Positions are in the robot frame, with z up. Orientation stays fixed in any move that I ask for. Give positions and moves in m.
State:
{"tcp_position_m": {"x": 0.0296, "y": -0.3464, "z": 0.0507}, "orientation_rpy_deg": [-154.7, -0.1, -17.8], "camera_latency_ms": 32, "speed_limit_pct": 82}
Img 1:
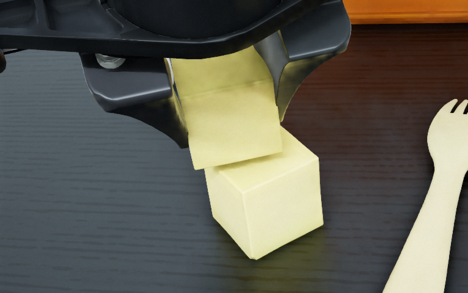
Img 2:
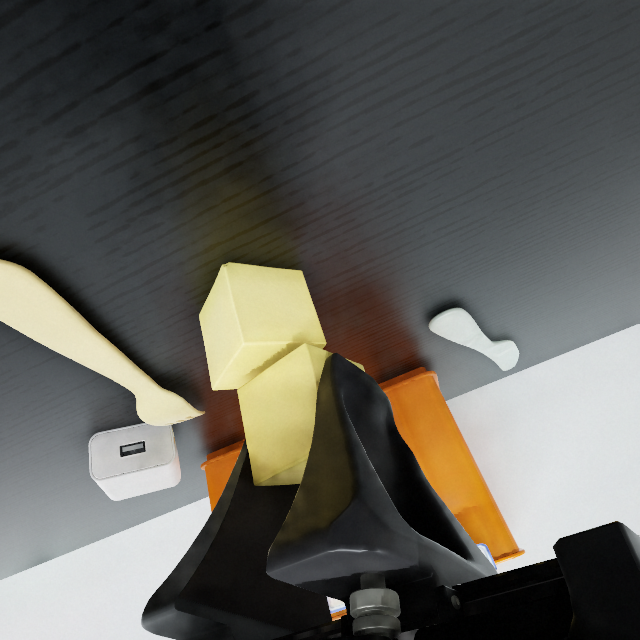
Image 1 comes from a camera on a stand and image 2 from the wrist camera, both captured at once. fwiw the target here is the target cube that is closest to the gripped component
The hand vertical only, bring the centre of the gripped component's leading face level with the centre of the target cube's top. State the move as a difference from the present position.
{"x": 0.0000, "y": 0.0000, "z": -0.0068}
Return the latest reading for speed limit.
82%
